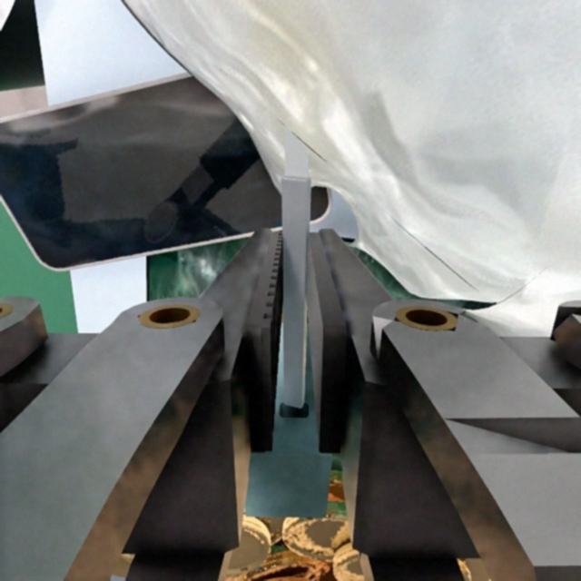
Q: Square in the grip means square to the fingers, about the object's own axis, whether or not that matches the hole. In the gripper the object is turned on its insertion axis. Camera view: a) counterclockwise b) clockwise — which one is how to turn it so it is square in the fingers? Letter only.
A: a

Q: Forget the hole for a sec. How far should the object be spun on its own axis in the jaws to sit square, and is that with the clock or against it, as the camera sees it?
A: 17 degrees against the clock

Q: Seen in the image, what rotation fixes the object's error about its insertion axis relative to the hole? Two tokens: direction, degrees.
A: anticlockwise 17

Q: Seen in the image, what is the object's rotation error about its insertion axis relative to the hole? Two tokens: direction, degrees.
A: clockwise 17

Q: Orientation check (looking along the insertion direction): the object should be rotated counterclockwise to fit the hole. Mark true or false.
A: True
